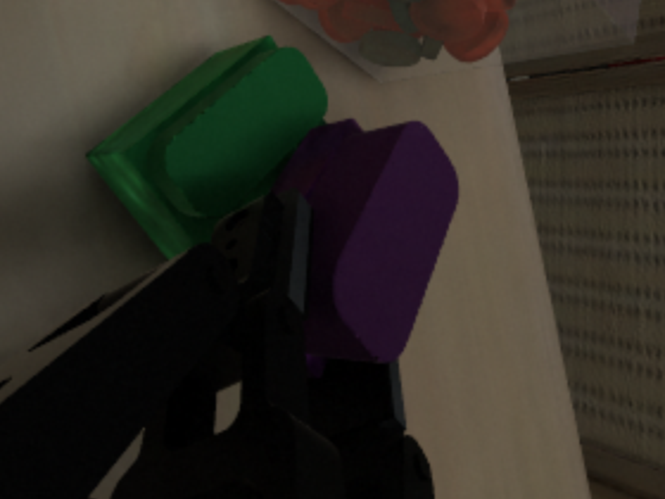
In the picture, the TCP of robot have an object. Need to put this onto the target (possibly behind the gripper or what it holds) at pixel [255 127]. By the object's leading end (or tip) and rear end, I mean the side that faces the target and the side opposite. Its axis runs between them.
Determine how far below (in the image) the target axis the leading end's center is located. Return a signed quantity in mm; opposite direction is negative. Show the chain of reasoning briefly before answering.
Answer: Leading end at [293, 238], target at [255, 127]
Gap along the axis ≈ 8.1 mm
Pushed straight on, it lands at [277, 236]
Its miss has a component of 107.9 px toward the bottom of the picture
Scale that way ≈ 3.44 px/mm
Offset = 107.9 / 3.44 = 31.4 mm
=> 31.4
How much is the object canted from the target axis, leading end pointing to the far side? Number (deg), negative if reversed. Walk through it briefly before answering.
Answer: Leading end at [293, 238]
30 mm back along its center line: [376, 231]
If it were straight, that would be at [363, 250]
The difference has a component of 14.1 px to the far side
At about 3.03 px/mm, that's 14.1 / 3.03 = 4.7 mm
Its rear end leans asin(4.7 / 30) = 9° that way, so its leading end points to the near side
=> -9
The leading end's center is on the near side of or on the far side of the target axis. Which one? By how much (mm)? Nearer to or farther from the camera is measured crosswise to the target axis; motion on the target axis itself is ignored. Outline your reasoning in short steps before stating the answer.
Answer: Leading end at [293, 238], target at [255, 127]
Gap along the axis ≈ 8.1 mm
Pushed straight on, it lands at [277, 236]
Its miss has a component of 27.3 px to the far side
Scale that way ≈ 2.88 px/mm
Offset = 27.3 / 2.88 = 9.5 mm
=> far side, 9.5 mm
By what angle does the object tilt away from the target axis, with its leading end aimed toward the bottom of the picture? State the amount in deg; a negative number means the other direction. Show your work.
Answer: Leading end at [293, 238]
30 mm back along its center line: [376, 231]
If it were straight, that would be at [363, 250]
The difference has a component of 18.3 px toward the top of the picture
At about 4.17 px/mm, that's 18.3 / 4.17 = 4.4 mm
Its rear end leans asin(4.4 / 30) = 8° that way, so its leading end points toward the bottom of the picture
=> 8
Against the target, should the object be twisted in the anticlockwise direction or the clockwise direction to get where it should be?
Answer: clockwise
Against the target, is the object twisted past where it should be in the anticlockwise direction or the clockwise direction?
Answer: anticlockwise
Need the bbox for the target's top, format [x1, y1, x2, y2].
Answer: [167, 46, 327, 217]
